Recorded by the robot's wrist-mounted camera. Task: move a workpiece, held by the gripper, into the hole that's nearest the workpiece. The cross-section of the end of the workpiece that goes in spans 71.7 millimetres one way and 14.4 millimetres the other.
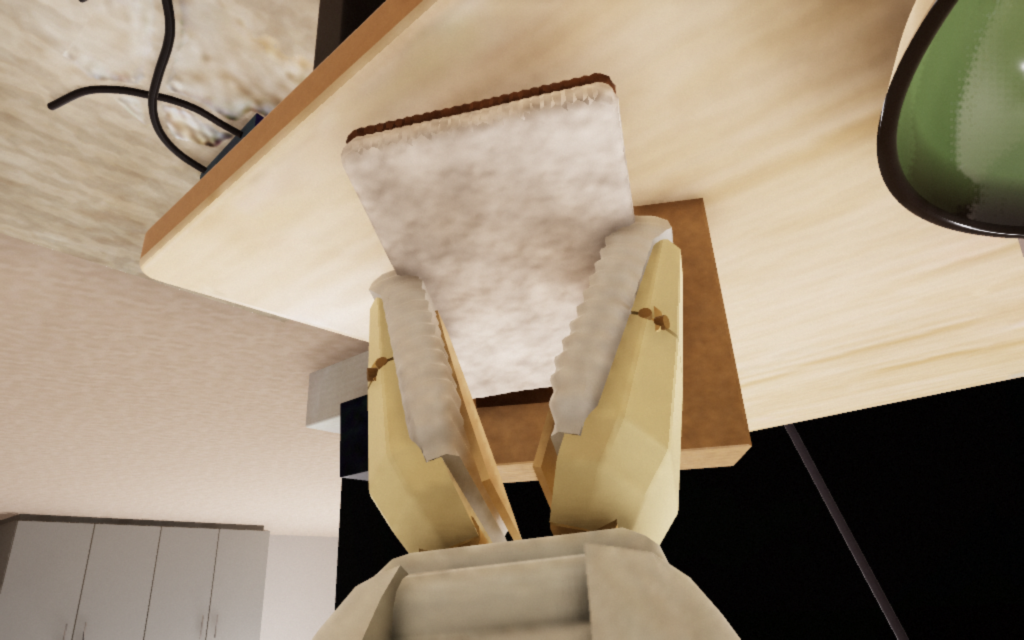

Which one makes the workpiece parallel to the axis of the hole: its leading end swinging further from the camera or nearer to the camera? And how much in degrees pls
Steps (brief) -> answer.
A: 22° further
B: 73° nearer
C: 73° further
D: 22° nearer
If it were straight, the workpiece would be seen about 19° from end-on
It's seen about 41° from end-on
Its rear end leans 41 - 19 = 22° further from the camera, so its leading end points nearer to the camera
Final answer: A

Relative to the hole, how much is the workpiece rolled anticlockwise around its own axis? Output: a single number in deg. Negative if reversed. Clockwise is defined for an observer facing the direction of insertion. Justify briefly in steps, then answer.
Across its leading end, its midline runs from x=463, y=389 to x=649, y=360
Matched to the hole, that would run from x=464, y=387 to x=649, y=362
So it's rolled about 1° anticlockwise
Final answer: 1

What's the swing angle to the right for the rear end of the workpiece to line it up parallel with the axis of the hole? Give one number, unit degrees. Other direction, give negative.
0
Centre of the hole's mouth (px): x=556, y=379
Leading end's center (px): x=554, y=375
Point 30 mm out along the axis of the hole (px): x=547, y=351
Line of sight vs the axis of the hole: 18°
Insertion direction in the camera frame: [0.15, 0.38, 0.91]
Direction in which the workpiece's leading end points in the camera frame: [0.24, 0.68, 0.69]
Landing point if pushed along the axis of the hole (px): x=555, y=379
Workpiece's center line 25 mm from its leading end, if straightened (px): x=547, y=352
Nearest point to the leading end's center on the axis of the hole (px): x=555, y=375
